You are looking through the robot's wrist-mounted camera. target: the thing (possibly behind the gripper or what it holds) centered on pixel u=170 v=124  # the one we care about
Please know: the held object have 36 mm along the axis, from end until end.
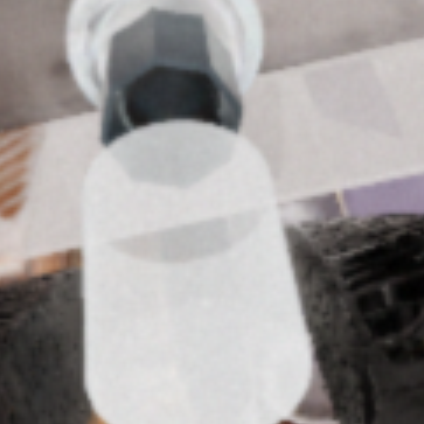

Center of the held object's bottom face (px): x=177, y=194
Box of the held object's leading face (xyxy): [82, 121, 271, 262]
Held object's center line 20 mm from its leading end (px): x=188, y=291
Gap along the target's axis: 16.6 mm
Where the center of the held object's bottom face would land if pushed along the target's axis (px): x=173, y=147
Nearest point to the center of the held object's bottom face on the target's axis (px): x=174, y=169
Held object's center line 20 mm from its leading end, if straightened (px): x=182, y=263
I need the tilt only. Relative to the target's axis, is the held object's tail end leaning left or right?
Right
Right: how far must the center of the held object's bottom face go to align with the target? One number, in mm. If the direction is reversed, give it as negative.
-0.2
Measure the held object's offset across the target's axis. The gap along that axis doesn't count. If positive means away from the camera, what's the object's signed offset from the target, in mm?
+4.5 mm
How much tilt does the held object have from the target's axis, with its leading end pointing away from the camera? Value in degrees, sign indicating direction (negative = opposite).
-15
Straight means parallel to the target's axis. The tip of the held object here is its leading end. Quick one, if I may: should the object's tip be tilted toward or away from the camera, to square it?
Away
